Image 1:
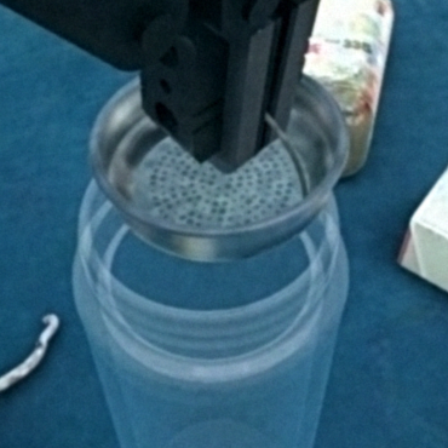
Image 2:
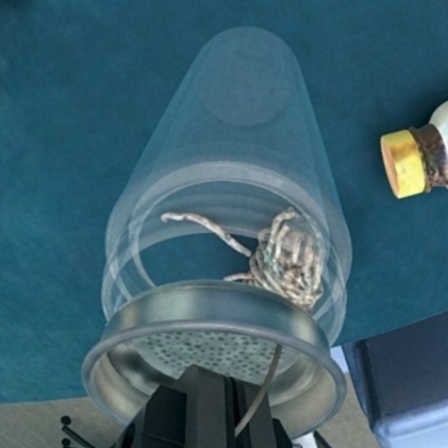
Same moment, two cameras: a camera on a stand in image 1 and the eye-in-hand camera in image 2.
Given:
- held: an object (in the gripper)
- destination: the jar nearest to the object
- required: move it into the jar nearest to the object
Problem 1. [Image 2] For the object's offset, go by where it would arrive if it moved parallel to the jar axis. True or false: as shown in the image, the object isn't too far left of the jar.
False

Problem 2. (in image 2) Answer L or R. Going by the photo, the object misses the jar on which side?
L

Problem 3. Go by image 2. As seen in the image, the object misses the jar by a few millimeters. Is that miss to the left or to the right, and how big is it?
To the left, 0.7 mm

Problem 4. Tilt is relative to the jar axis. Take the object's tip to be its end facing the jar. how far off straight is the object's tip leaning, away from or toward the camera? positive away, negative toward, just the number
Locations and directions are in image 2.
-2°

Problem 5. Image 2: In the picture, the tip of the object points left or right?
left

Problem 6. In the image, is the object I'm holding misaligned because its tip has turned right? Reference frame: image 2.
No

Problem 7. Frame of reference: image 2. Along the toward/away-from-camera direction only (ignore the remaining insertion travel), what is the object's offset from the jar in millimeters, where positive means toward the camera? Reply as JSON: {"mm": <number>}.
{"mm": 3.0}
